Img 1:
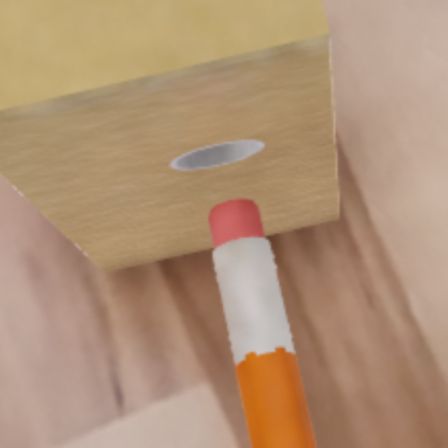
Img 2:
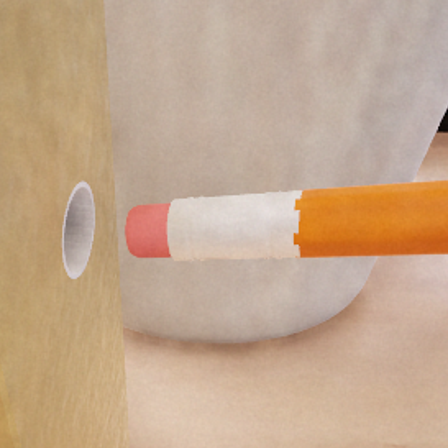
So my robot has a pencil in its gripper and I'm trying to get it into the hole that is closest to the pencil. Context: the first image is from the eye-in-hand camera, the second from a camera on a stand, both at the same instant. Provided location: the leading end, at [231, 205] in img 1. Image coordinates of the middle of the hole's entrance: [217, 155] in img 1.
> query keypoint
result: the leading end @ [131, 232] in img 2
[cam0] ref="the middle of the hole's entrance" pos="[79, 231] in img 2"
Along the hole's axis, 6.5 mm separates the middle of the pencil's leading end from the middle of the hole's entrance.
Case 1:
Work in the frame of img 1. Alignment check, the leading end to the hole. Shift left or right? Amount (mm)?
0.4 mm left
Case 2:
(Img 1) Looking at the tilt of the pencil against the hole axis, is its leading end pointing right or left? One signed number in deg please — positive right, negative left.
0
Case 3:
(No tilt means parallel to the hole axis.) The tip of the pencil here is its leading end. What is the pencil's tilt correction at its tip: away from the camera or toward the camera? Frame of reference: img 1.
The tip needs 10° toward the camera.
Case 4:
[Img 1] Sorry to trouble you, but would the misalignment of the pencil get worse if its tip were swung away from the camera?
Yes
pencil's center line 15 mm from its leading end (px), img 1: [257, 324]
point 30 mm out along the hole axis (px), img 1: [272, 401]
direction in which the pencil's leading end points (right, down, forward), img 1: [-0.18, -0.89, 0.41]
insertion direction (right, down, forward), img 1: [-0.21, -0.95, 0.25]
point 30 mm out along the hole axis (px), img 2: [337, 259]
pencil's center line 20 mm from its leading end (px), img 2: [307, 224]
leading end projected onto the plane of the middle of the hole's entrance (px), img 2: [80, 226]
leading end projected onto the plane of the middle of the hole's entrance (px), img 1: [220, 154]
